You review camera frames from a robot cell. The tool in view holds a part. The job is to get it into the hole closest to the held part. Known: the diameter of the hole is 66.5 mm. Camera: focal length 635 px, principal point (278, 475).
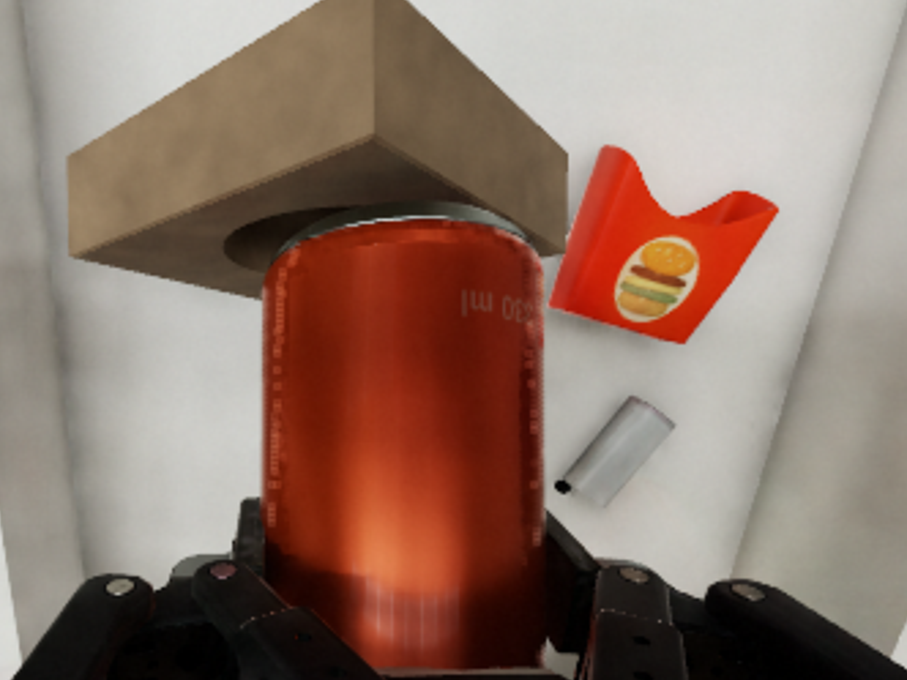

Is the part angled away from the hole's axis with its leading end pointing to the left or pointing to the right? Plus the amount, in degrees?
0.0°
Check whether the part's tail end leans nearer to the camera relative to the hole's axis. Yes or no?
yes
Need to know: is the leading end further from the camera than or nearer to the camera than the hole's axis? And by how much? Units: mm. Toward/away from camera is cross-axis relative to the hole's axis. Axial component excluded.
Hard to tell from this view: somewhere between 29.0 mm nearer and 17.0 mm nearer. A closer look or another angle would help.
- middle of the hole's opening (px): (338, 249)
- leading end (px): (397, 247)
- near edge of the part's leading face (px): (403, 195)
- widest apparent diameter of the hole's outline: 237 px
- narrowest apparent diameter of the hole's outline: 72 px
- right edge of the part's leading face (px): (513, 241)
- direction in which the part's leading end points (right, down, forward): [0.00, -1.00, 0.03]
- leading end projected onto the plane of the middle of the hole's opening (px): (397, 214)
